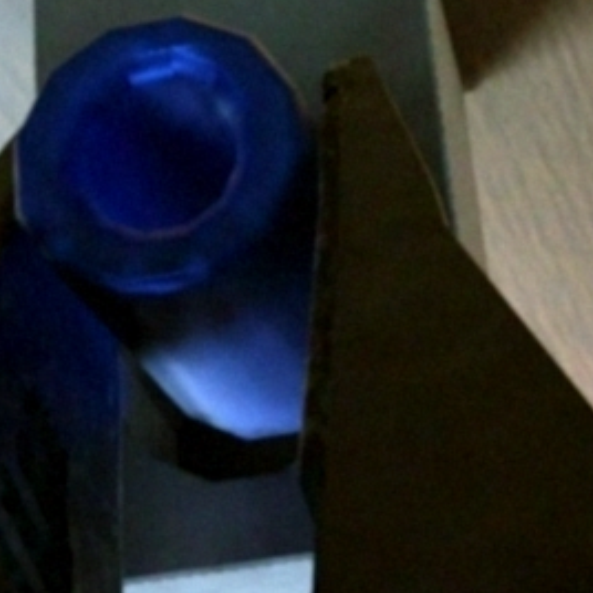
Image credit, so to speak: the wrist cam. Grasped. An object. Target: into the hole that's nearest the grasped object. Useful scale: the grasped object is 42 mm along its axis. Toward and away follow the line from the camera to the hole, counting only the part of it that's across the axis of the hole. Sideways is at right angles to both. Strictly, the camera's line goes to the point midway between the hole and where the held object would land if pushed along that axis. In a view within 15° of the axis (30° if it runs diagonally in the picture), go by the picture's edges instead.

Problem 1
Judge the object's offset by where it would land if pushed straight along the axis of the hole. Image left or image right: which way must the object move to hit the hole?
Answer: Image left
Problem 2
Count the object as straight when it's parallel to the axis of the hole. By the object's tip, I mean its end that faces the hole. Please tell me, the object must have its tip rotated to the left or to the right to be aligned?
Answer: To the left.
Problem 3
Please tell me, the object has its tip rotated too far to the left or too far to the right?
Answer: Too far to the right.
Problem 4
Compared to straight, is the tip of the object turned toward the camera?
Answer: No
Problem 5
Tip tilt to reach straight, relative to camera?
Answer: 4° toward the camera.
